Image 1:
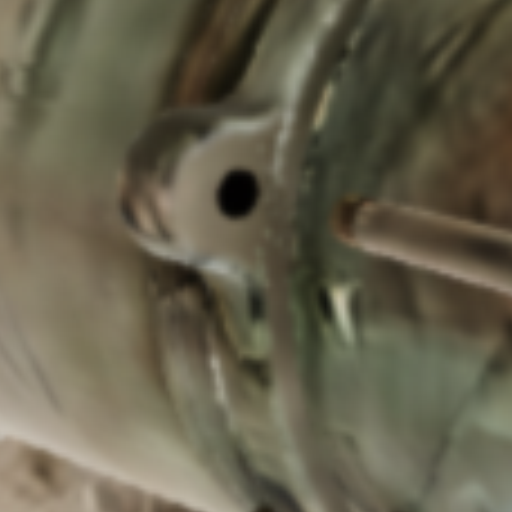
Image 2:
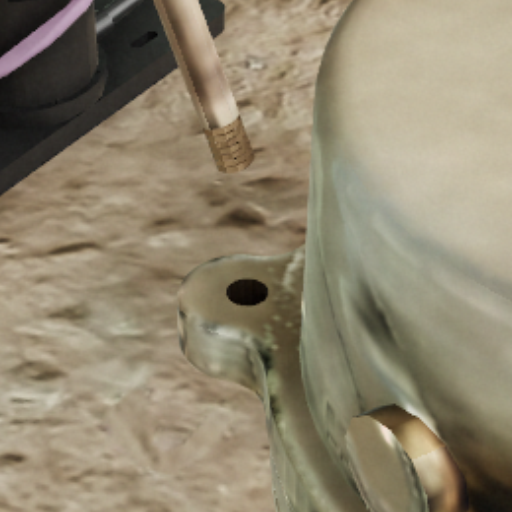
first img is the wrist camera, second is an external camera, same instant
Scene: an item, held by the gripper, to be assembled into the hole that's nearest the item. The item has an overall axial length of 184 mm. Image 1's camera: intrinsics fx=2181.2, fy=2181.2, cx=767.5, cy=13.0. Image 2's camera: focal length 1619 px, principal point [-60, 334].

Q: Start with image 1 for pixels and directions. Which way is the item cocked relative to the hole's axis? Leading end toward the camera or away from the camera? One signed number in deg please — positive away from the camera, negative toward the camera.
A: 18.8
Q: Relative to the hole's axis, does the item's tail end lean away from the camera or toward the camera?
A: toward
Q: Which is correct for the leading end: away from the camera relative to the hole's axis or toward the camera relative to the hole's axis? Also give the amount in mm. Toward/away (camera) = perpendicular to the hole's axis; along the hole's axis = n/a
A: 1.7 mm toward
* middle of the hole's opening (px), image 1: [237, 193]
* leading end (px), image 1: [350, 218]
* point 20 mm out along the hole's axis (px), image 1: [350, 220]
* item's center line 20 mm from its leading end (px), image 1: [423, 238]
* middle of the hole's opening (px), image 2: [247, 292]
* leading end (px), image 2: [236, 164]
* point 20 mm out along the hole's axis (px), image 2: [248, 179]
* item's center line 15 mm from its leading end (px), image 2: [201, 69]
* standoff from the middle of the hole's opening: 21.9 mm
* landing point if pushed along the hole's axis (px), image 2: [236, 288]
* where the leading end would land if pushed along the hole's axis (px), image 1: [226, 189]
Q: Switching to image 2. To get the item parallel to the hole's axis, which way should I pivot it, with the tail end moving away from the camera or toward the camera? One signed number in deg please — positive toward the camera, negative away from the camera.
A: 5.8
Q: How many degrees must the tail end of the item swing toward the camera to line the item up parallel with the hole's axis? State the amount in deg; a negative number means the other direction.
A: 5.8
